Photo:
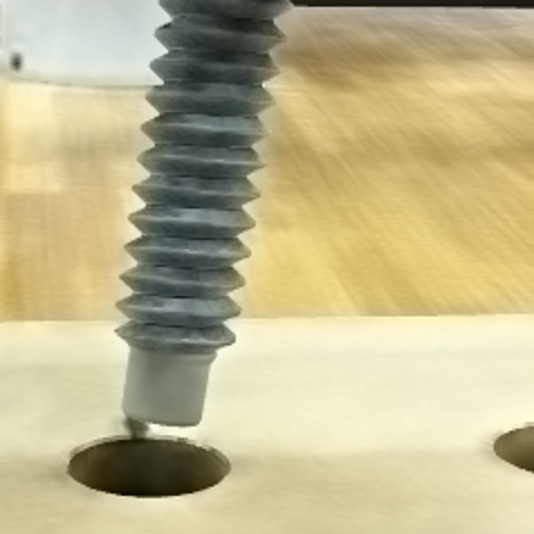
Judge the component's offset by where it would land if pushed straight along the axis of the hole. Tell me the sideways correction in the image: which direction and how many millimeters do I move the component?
Left, 1.1 mm
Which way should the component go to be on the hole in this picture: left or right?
left
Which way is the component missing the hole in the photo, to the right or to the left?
It's missing it to the right.
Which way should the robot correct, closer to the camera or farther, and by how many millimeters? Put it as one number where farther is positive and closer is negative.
-1.4 mm
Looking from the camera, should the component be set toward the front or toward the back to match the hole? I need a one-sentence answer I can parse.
It should be set toward the front.
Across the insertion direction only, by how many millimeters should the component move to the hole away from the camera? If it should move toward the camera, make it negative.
-1.4 mm
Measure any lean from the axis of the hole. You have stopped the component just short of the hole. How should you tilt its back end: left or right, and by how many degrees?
Left, 8.1°
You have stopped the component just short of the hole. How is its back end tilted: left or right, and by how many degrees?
Right, 8.1°
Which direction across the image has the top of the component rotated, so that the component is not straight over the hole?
Right
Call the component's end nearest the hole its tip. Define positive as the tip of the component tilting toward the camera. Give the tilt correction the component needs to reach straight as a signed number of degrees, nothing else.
-11.5
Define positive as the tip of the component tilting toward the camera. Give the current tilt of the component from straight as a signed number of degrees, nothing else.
11.5
